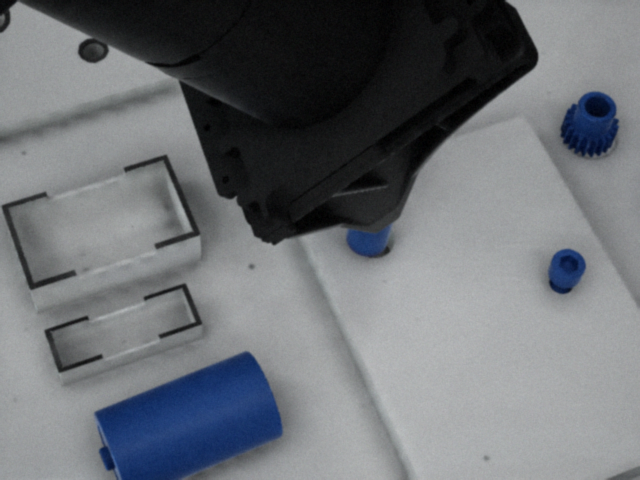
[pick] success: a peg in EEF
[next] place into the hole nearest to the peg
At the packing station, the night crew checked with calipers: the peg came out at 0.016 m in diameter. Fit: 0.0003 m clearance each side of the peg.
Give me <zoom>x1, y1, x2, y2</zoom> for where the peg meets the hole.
<zoom>310, 190, 410, 290</zoom>
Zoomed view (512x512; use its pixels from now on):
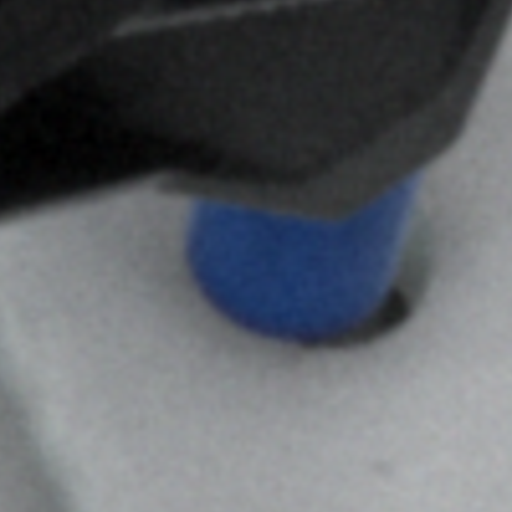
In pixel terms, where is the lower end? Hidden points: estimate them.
[290, 252]
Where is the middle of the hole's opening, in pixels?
[322, 248]
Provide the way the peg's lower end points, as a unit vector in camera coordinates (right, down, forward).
[-0.10, 0.52, 0.85]
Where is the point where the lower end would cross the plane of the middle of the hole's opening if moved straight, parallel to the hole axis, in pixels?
[287, 271]
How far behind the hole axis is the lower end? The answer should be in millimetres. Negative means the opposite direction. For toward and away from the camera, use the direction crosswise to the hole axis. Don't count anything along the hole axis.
-2.5
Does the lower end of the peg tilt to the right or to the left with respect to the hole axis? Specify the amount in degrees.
Left, 3 degrees
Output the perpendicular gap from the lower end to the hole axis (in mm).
3.4 mm
